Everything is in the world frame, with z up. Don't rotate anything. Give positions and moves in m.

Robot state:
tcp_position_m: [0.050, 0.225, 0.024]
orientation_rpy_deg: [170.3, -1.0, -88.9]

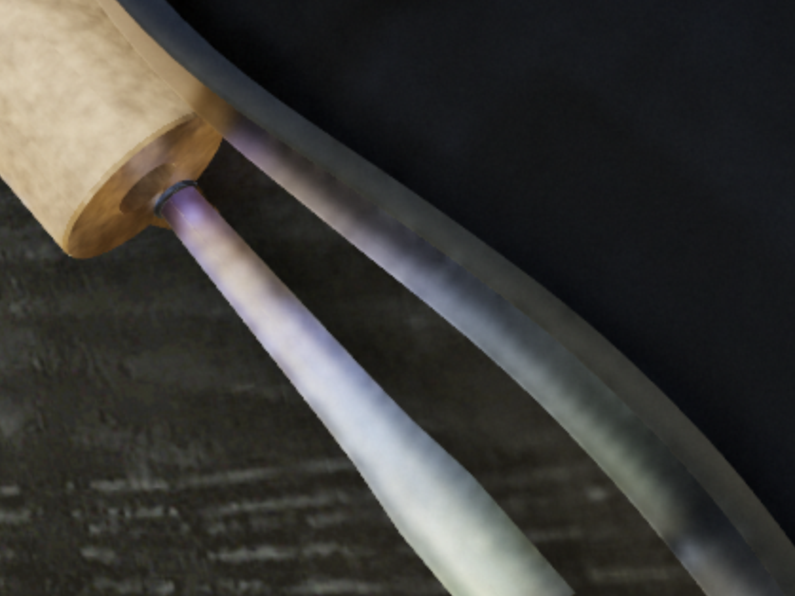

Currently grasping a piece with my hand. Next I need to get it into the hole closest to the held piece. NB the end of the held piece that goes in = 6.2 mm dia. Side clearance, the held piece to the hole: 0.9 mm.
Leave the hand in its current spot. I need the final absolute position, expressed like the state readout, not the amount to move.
[0.050, 0.225, 0.024]
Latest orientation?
[170.3, -1.0, -88.9]
